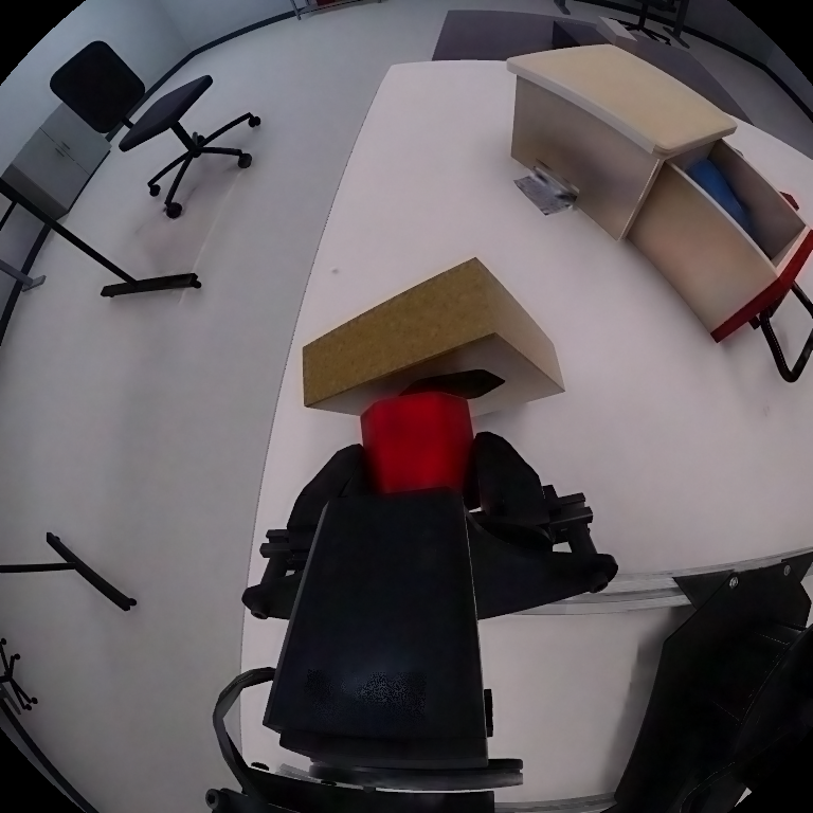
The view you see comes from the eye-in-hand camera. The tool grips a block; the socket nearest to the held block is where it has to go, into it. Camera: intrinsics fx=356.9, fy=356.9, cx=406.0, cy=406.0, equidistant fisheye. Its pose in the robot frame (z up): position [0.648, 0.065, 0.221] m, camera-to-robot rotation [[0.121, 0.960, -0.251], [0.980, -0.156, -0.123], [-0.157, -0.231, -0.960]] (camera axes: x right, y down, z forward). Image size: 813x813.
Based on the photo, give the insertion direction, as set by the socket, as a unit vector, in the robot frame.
[-1.00, 0.00, 0.00]
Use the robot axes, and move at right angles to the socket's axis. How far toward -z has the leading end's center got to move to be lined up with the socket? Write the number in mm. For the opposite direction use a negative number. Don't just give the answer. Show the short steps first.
Move to the right ≈ 16.2 mm, along [0.00, 1.00, -0.05]
Move further from the camera ≈ 8.3 mm, along [0.00, -0.05, -1.00]
z: 16.2 × -0.05 + 8.3 × -1.0 = -9.1 mm
Answer: 9.1
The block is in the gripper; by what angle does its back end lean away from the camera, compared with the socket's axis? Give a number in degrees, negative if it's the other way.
2
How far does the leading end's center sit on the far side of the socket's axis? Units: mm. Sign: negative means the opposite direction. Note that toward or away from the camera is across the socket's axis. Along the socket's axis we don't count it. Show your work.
Leading end at (413, 405), socket at (451, 389)
Gap along the axis ≈ 6.5 mm
Pushed straight in, it lands at (411, 389)
Its miss has a component of 5.9 px nearer to the camera
Scale that way ≈ 0.71 px/mm
Offset = 5.9 / 0.71 = 8.3 mm
Answer: -8.3
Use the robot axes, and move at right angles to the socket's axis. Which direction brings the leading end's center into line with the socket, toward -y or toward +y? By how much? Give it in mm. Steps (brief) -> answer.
Move to the right ≈ 16.2 mm, along [0.00, 1.00, -0.05]
Move further from the camera ≈ 8.3 mm, along [0.00, -0.05, -1.00]
y: 16.2 × 1.0 + 8.3 × -0.05 = 15.8 mm
Answer: +y, 15.8 mm
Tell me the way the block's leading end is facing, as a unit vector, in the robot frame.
[-1.00, 0.00, 0.03]
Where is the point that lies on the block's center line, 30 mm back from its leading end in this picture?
(423, 482)
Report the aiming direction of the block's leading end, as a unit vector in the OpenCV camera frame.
[-0.13, -0.97, 0.22]
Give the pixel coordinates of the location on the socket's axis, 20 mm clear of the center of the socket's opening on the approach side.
(458, 437)
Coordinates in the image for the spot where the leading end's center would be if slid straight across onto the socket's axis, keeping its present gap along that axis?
(453, 404)
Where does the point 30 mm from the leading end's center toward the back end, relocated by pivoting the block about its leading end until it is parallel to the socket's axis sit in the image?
(423, 482)
